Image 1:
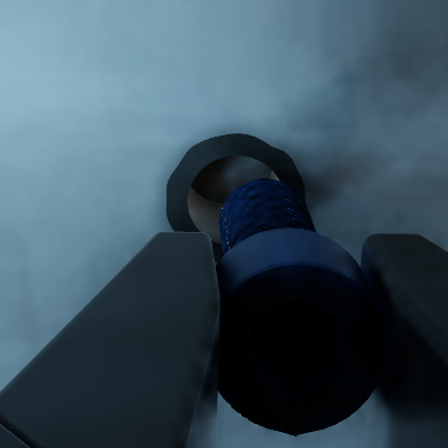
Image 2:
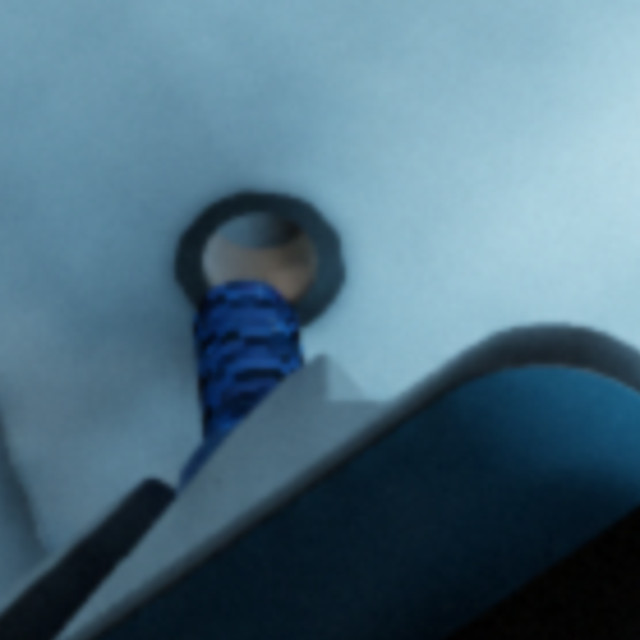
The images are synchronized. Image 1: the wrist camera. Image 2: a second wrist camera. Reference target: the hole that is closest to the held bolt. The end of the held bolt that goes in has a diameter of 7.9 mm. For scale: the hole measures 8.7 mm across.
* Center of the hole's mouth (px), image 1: (235, 201)
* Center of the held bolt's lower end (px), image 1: (264, 220)
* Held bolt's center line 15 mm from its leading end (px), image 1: (279, 282)
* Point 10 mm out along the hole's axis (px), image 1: (245, 247)
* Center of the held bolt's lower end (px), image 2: (245, 323)
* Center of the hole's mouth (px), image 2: (260, 264)
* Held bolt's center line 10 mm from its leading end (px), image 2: (255, 403)
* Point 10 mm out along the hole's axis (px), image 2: (260, 333)
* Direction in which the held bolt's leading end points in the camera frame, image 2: [-0.03, -0.38, 0.93]
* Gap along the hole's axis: 5.7 mm
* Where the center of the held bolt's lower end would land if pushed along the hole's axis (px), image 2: (245, 283)
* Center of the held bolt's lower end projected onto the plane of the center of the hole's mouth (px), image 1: (257, 195)
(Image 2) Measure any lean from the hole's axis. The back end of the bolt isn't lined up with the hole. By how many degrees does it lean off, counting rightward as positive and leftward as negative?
+4°
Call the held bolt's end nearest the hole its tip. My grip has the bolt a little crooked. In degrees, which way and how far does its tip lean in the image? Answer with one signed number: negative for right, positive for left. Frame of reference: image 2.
4°
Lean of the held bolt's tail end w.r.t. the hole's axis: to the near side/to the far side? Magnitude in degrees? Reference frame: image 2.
3 degrees to the far side
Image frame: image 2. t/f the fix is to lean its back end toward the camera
true
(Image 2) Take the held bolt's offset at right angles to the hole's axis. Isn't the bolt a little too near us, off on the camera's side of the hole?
No
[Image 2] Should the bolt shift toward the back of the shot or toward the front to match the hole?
Toward the front
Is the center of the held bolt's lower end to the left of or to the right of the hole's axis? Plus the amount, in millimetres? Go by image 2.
1.2 mm left
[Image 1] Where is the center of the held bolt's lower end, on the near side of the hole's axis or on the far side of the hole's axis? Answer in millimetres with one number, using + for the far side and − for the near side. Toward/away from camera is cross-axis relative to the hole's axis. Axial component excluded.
-0.1
